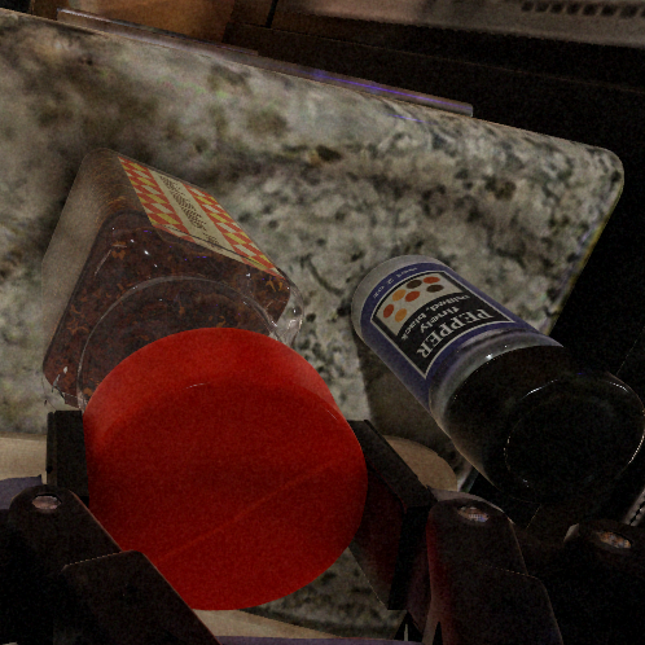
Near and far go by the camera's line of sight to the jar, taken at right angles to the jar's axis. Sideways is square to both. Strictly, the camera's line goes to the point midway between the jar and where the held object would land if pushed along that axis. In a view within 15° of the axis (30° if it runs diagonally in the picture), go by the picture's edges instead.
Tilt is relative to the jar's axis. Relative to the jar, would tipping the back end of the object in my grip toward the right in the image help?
Yes
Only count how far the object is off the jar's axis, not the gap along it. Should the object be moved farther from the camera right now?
No
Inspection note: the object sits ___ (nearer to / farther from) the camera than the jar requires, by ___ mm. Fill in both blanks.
Farther from, 2.3 mm
